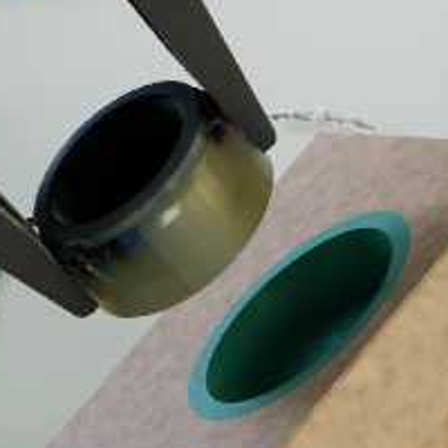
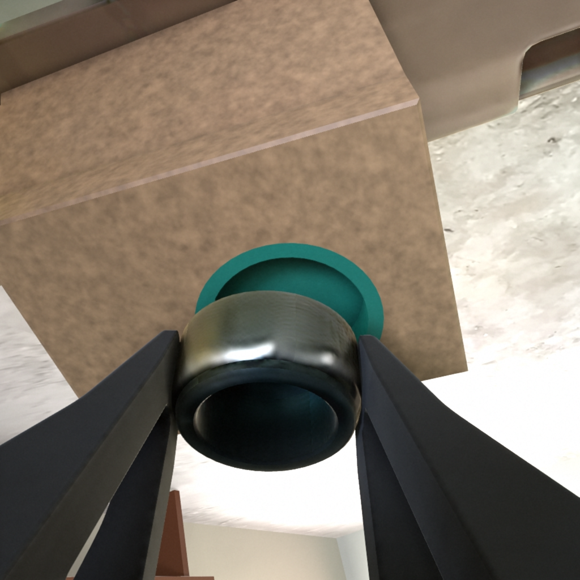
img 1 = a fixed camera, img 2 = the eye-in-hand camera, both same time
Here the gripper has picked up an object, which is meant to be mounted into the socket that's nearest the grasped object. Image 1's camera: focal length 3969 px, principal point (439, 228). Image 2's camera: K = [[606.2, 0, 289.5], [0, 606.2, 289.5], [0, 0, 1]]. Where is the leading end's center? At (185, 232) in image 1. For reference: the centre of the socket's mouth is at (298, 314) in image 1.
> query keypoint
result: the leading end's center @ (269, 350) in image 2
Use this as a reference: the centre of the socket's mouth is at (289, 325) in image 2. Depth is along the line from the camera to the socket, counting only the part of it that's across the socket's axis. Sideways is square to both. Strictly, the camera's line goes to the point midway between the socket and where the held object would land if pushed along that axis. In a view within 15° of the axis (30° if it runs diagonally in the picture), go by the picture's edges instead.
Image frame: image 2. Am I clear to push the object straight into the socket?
Not yet. Swing the object's tail end 9° toward the camera, pivoting on its leading end. Shift the object 4 mm right and 8 mm away from the camera. Then push it straight in.
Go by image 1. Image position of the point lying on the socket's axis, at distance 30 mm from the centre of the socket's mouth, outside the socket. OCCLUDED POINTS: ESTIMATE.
(174, 180)
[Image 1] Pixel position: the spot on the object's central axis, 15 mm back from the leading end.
(126, 170)
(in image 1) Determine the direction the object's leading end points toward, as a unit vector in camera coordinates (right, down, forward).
[0.56, 0.63, 0.54]
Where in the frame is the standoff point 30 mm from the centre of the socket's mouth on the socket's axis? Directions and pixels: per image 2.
(290, 419)
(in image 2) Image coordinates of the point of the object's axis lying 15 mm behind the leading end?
(266, 413)
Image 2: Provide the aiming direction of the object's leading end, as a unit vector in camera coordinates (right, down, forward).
[0.01, -0.69, 0.73]
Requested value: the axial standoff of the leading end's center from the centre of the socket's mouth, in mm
19 mm
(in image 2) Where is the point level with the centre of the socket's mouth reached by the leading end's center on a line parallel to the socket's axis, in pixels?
(271, 295)
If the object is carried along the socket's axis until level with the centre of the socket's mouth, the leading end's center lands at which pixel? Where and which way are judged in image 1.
(264, 317)
